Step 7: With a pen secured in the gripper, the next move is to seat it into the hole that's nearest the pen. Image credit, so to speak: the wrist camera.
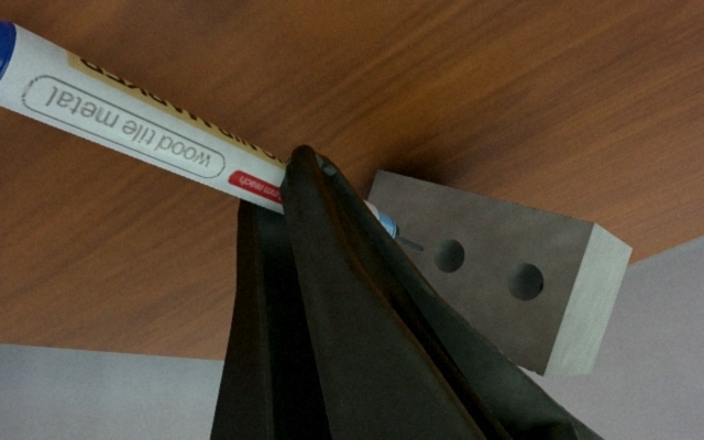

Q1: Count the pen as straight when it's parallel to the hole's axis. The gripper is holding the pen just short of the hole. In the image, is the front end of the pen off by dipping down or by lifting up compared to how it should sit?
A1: down
